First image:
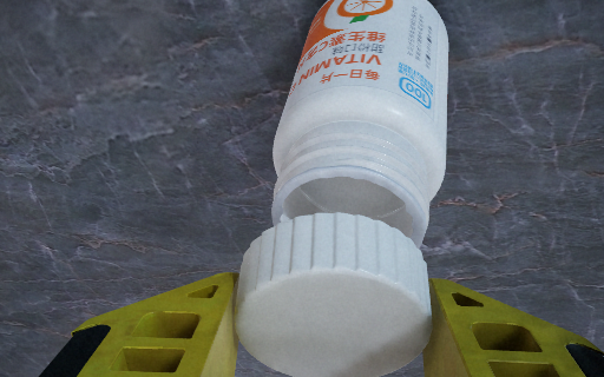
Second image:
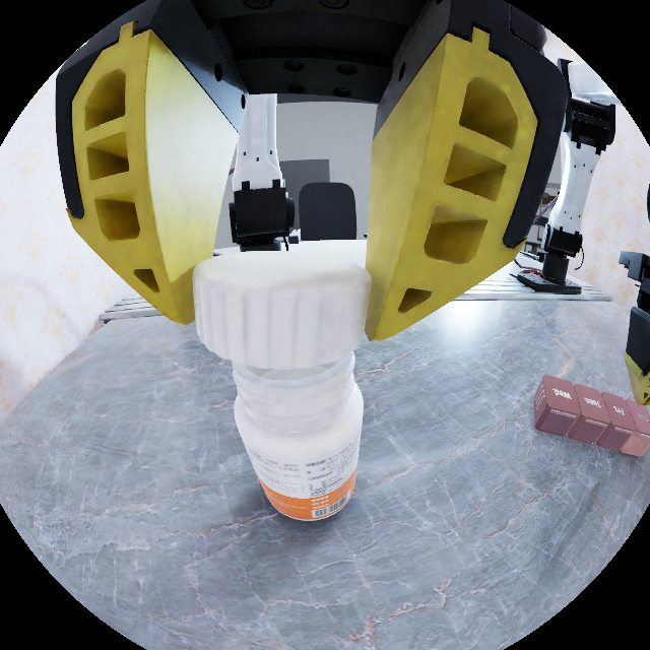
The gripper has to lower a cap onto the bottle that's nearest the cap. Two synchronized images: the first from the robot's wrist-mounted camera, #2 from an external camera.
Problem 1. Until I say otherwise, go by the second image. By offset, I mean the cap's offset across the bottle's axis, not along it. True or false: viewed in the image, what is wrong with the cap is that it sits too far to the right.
False
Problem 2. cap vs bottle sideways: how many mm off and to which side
2 mm, left
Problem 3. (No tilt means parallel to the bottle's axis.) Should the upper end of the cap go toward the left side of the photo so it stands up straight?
Yes
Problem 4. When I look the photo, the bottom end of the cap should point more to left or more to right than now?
right
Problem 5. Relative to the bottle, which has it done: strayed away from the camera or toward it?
toward
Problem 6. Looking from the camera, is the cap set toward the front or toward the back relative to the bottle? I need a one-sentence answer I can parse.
It is set toward the front.
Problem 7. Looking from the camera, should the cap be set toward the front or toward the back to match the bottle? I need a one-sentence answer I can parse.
It should be set toward the back.
